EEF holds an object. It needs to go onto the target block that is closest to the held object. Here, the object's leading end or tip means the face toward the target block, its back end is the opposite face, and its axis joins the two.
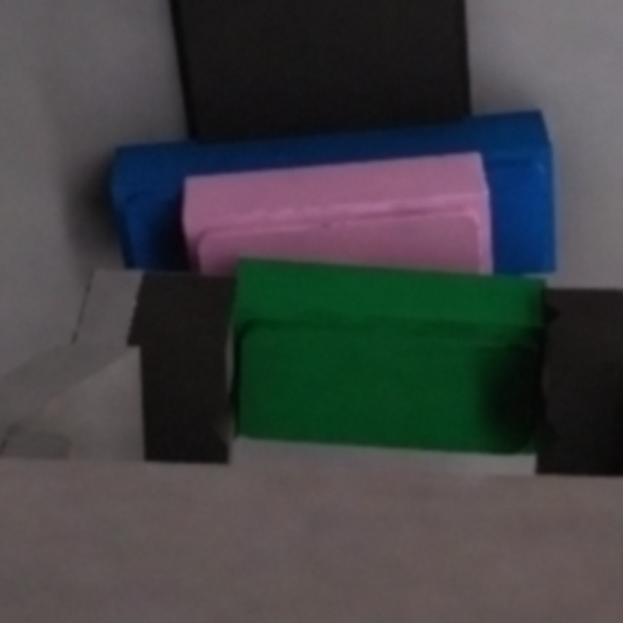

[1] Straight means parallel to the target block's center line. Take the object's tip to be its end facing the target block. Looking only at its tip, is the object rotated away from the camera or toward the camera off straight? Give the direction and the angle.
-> Toward the camera, 2°

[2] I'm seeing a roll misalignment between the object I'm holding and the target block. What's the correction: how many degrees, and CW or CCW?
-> 8° CCW

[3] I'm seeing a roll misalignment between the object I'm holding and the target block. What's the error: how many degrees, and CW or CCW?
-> 8° CW

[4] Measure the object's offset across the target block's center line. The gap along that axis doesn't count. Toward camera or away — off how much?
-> 4.2 mm away from the camera.

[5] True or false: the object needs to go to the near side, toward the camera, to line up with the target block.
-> True

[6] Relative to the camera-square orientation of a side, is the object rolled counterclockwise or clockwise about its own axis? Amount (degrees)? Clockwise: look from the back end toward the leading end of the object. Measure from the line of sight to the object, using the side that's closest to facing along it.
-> clockwise, 2 degrees

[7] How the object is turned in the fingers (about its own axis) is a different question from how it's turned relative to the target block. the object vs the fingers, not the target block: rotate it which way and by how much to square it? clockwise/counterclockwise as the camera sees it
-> counterclockwise, 2°

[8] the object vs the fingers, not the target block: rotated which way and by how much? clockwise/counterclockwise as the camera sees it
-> clockwise, 2°

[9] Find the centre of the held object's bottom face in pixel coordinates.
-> [388, 332]

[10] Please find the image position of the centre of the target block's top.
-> [343, 281]

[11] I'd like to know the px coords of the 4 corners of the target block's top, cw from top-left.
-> [194, 235], [481, 210], [486, 326], [210, 350]

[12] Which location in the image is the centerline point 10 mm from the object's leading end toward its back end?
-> [386, 385]

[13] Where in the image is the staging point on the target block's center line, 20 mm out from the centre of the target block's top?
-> [351, 382]

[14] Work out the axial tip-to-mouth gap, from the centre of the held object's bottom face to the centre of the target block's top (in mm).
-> 4.3 mm

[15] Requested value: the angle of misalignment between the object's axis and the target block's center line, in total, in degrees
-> 5 degrees
